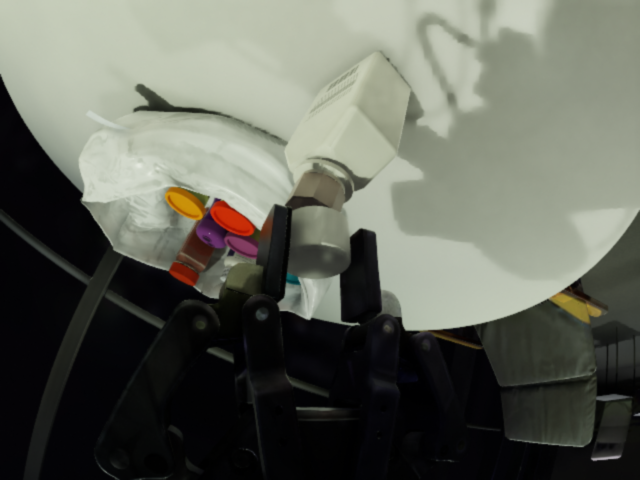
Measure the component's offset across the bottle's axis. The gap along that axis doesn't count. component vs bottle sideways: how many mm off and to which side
4 mm, right

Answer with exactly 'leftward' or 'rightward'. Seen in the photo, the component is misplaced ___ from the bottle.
rightward

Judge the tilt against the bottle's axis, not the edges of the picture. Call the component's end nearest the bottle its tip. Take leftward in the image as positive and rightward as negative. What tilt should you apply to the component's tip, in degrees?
-17°

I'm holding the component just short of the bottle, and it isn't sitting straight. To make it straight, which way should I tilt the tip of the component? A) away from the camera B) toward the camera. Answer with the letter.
B

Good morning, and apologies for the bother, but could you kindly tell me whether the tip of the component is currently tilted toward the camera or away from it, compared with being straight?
Away
